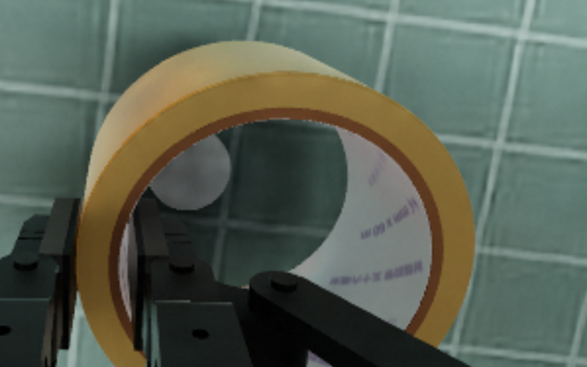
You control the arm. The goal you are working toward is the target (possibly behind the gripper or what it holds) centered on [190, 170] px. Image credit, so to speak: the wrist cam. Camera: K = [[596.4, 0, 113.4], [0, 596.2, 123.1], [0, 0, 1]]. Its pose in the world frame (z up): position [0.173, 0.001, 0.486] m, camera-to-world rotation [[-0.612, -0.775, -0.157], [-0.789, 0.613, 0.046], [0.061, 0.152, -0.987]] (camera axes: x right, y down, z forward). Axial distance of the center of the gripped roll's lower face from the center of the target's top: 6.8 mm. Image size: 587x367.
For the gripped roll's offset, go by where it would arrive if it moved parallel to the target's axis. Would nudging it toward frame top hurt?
No

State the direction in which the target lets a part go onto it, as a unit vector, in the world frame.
[0.00, 0.00, -1.00]

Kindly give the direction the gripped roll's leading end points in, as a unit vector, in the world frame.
[0.05, -0.13, -0.99]

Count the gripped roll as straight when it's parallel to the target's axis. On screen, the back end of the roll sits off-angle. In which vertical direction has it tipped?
Down

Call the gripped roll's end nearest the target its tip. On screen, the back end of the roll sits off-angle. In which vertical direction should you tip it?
Up

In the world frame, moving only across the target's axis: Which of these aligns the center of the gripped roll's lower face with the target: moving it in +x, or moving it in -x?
+x

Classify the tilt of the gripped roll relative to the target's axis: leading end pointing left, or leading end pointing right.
right
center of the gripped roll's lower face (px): [233, 185]
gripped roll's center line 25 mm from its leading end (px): [249, 217]
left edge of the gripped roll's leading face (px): [88, 183]
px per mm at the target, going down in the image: 2.9
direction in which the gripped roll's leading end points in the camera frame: [0.01, -0.26, 0.96]
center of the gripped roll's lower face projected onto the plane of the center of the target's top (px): [228, 180]
